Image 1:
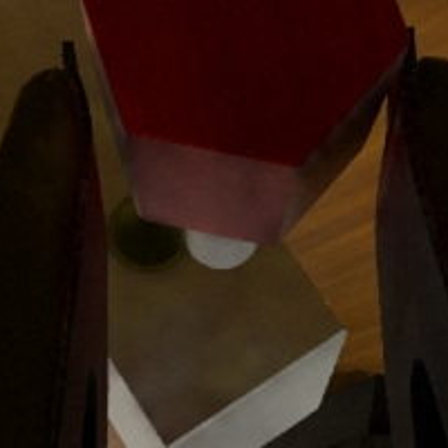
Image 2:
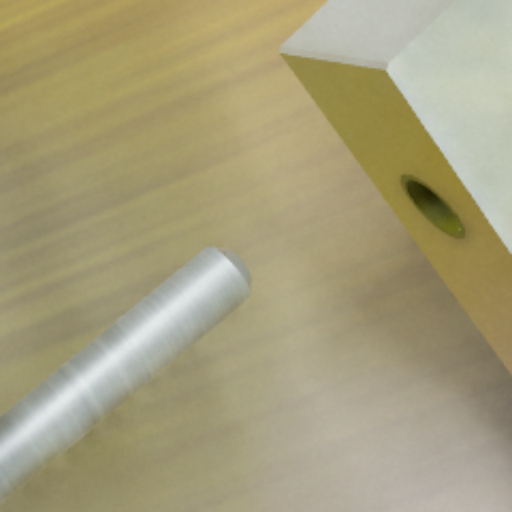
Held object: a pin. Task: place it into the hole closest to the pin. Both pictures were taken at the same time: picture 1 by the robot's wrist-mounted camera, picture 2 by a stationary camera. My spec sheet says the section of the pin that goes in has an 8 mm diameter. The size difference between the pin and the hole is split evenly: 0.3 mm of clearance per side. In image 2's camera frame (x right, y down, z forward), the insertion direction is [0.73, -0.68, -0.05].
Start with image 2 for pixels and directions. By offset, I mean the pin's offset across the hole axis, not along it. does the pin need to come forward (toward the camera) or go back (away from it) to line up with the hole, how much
back, 2.8 mm

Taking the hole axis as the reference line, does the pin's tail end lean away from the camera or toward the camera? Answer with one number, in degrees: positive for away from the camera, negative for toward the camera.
-8

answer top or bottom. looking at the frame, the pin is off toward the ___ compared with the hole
top

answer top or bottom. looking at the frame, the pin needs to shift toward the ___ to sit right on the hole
bottom

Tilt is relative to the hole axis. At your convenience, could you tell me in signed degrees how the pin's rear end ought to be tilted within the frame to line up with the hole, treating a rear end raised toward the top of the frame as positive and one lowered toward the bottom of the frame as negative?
-3°

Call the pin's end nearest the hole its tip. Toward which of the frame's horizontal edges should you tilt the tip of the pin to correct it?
Toward the top edge
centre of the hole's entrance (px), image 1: [149, 231]
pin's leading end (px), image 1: [221, 233]
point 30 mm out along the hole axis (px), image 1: [146, 139]
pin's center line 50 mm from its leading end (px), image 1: [231, 120]
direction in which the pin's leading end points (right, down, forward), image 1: [-0.03, 0.32, 0.95]
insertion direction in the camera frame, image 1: [-0.04, 0.45, 0.89]
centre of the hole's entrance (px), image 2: [432, 206]
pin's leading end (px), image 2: [237, 265]
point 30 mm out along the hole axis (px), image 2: [247, 378]
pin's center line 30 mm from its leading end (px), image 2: [43, 424]
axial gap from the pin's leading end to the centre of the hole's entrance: 21.9 mm
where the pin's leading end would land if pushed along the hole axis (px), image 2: [374, 137]
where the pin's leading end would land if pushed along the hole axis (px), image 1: [215, 292]

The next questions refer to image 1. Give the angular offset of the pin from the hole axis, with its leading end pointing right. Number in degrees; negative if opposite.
1

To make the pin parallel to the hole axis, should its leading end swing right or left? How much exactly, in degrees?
left, 1°
